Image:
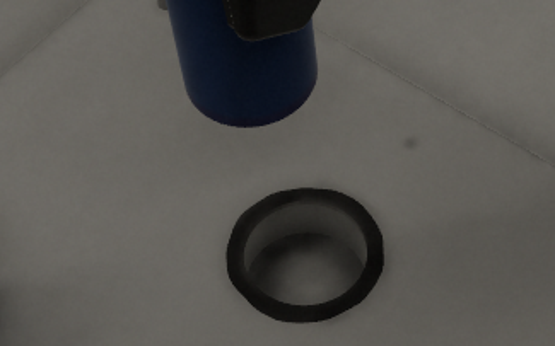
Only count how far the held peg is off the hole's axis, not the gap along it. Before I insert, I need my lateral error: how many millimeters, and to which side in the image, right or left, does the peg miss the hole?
5.7 mm, left

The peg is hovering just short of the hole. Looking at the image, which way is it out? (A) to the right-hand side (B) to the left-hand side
B

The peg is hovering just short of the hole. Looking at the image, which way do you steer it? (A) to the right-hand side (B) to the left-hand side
A

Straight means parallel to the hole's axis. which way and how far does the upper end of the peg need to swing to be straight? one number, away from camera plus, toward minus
+2.5°

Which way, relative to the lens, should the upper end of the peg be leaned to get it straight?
Away from the lens

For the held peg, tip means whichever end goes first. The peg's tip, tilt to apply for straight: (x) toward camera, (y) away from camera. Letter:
x

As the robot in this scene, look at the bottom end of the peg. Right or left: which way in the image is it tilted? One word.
right
